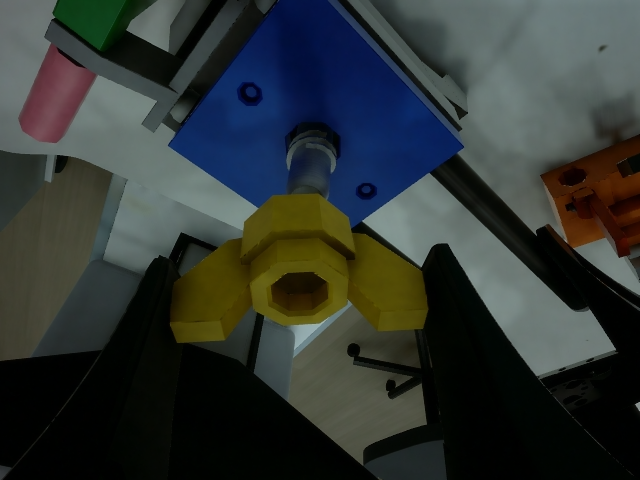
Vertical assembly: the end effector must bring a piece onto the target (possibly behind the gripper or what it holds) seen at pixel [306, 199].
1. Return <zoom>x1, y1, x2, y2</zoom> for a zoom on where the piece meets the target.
<zoom>210, 150, 410, 350</zoom>
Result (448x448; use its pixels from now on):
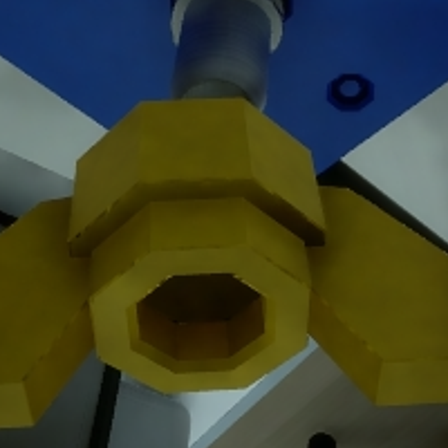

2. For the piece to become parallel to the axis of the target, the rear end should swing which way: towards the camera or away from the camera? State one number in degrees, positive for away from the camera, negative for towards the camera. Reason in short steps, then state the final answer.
Leading end at [195, 190]
30 mm back along its center line: [203, 343]
If it were straight, that would be at [173, 351]
The difference has a component of 9.5 px towards the camera
At about 4.76 px/mm, that's 9.5 / 4.76 = 2.0 mm
Its rear end leans asin(2.0 / 30) = 4° that way, so its leading end points away from the camera
Answer: 4

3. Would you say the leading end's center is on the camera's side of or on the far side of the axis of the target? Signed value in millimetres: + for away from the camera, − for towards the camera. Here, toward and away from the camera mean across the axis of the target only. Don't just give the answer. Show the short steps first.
Leading end at [195, 190], target at [215, 109]
Gap along the axis ≈ 15.8 mm
Pushed straight on, it lands at [205, 124]
Its miss has a component of 15.6 px away from the camera
Scale that way ≈ 4.8 px/mm
Offset = 15.6 / 4.8 = 3.2 mm
Answer: 3.2

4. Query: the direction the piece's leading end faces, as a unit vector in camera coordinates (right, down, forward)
[-0.07, -0.66, 0.75]
